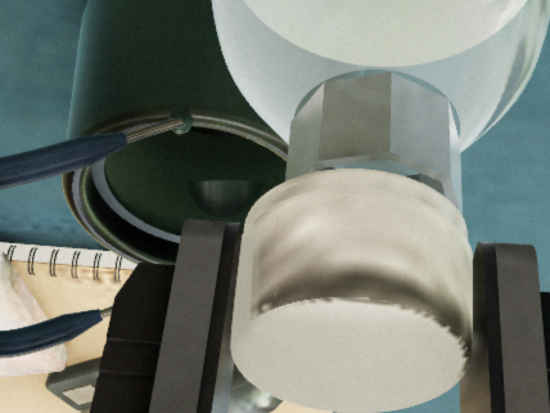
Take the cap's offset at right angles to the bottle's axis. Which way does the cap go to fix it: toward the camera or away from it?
Away from the camera, 4.0 mm.
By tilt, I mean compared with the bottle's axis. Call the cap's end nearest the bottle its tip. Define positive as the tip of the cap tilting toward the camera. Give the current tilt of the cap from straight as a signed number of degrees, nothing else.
3
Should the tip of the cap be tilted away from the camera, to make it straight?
Yes
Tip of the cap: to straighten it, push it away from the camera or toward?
Away
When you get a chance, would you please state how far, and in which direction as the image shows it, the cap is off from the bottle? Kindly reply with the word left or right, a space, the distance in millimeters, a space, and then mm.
left 2.3 mm
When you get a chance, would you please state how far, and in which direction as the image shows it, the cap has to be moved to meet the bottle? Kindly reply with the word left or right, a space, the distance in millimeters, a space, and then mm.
right 2.3 mm
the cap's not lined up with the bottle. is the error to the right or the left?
to the left
